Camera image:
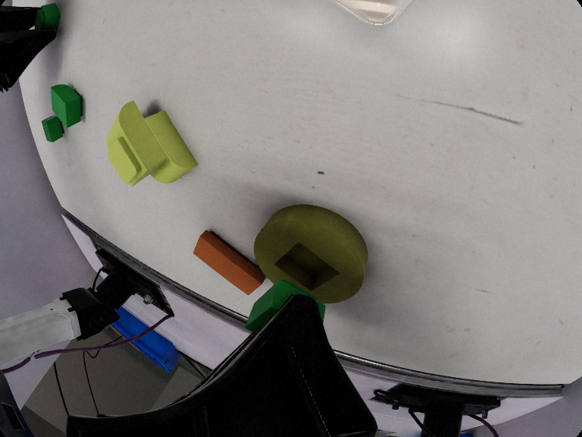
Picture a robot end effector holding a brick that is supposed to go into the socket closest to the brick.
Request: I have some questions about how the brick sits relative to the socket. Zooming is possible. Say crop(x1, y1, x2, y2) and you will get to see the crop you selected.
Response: crop(230, 210, 350, 330)
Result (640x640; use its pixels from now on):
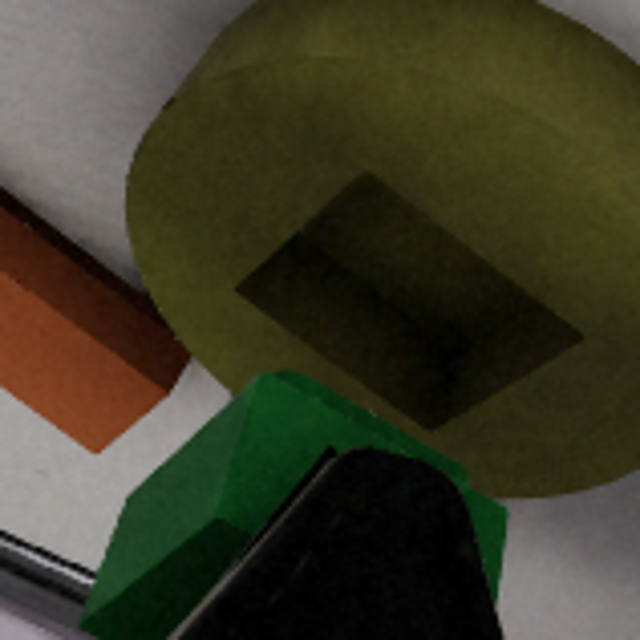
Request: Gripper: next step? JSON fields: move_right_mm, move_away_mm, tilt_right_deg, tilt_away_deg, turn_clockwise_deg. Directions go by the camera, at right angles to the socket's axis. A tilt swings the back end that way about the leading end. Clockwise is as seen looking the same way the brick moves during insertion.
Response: {"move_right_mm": 0.6, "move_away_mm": -4.8, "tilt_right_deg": -9, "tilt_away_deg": 7, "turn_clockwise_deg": 0}
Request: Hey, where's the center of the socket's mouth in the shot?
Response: (401, 314)
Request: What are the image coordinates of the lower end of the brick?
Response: (319, 471)
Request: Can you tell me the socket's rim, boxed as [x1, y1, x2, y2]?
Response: [232, 168, 587, 433]
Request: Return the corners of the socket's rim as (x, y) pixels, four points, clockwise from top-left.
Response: (232, 289), (365, 168), (587, 337), (429, 433)
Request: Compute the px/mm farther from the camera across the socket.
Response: 5.1
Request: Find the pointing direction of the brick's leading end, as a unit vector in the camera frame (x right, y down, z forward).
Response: [0.19, -0.54, 0.82]
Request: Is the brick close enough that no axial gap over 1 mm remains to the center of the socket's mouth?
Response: no
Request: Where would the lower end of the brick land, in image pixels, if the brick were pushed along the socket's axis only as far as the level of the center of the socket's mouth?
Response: (386, 333)
